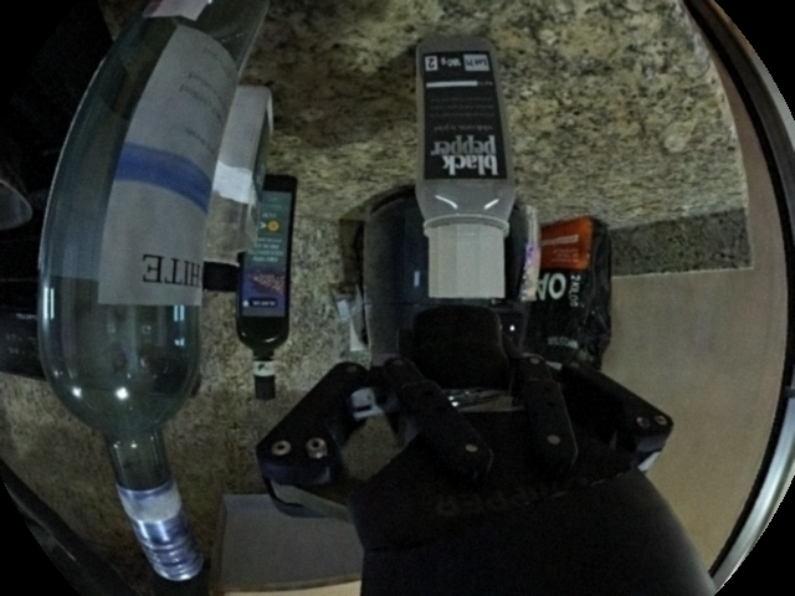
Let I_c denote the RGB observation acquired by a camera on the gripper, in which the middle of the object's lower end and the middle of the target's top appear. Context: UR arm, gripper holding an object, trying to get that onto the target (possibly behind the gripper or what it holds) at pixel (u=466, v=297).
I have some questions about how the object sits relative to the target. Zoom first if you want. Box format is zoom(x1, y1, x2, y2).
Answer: zoom(380, 270, 570, 460)
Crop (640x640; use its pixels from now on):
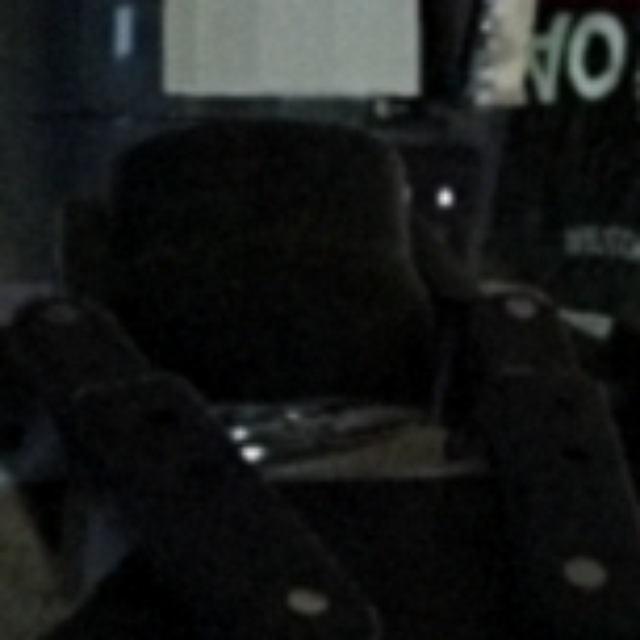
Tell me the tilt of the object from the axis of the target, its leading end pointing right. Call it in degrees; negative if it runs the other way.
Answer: -5
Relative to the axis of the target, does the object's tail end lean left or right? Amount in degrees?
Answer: Right, 5 degrees
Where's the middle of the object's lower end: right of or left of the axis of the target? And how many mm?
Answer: Left, 5.4 mm
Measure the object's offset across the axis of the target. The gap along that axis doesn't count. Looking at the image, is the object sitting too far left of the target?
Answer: Yes
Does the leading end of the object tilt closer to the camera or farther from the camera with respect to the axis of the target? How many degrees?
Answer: Farther, 24 degrees
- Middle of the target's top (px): (290, 93)
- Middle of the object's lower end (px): (254, 177)
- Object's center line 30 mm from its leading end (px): (262, 367)
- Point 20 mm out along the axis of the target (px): (287, 217)
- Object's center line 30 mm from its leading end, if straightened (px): (248, 365)
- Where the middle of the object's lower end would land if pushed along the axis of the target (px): (255, 91)
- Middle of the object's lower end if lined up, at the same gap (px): (288, 176)
